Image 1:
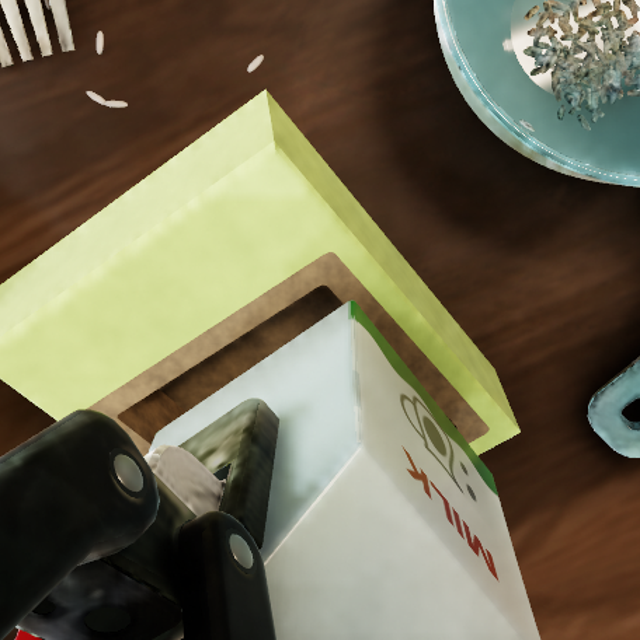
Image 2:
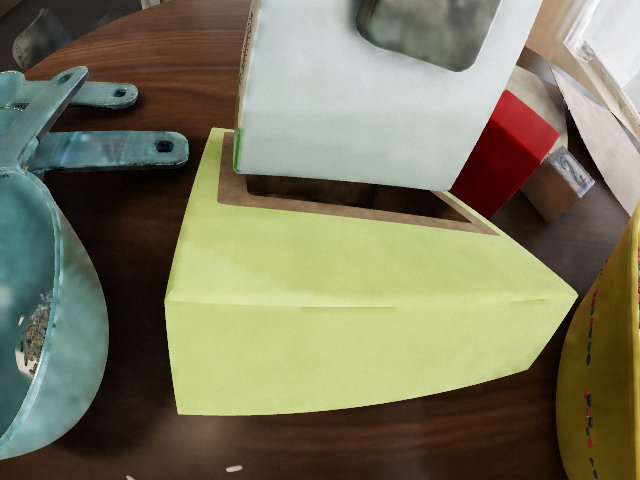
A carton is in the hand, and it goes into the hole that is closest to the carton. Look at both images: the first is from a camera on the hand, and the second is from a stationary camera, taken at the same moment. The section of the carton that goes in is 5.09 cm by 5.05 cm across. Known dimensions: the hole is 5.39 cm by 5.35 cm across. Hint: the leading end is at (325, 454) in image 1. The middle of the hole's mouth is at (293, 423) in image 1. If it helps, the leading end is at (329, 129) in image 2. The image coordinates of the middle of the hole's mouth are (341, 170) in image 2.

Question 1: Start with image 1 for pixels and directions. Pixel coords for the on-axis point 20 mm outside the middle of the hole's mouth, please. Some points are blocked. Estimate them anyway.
(302, 494)

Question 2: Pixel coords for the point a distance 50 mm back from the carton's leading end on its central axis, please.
(324, 623)

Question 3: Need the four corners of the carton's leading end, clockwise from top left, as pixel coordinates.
(154, 432), (353, 295), (494, 475), (300, 590)

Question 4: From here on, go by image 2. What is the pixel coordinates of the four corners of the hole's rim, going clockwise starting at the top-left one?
(240, 135), (386, 159), (473, 223), (247, 195)

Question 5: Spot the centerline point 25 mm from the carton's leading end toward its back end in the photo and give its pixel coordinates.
(355, 40)

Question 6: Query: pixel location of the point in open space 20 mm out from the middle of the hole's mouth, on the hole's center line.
(359, 99)

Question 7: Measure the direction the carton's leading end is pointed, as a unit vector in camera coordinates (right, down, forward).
[-0.23, 0.70, 0.68]

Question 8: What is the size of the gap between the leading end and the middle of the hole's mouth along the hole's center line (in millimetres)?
10 mm

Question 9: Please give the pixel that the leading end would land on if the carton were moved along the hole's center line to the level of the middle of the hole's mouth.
(321, 164)

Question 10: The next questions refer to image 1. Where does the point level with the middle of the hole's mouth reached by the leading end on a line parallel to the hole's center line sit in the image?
(319, 419)

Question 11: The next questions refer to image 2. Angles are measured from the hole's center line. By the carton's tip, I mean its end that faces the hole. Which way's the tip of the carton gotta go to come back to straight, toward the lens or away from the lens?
Toward

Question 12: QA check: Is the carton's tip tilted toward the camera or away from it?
The tip is tilted 17° away from the camera.

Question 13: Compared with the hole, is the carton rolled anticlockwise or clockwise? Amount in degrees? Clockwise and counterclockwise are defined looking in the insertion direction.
Anticlockwise, 1°

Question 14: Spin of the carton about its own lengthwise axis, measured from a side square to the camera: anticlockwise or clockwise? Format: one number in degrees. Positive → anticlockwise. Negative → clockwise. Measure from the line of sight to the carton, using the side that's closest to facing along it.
+19

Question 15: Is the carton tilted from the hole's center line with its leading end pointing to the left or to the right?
Left

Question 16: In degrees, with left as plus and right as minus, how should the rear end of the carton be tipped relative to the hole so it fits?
+2°

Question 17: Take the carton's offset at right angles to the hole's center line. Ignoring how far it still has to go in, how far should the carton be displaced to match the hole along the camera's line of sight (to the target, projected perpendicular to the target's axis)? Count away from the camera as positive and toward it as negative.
-1 mm

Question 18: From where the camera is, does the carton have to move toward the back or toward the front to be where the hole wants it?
front

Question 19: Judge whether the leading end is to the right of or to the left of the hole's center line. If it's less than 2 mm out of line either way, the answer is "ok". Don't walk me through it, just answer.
Left

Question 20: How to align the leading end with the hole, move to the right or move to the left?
Right

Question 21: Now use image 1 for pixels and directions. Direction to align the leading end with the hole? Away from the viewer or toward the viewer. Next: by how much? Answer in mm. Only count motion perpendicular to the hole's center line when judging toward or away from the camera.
0 mm
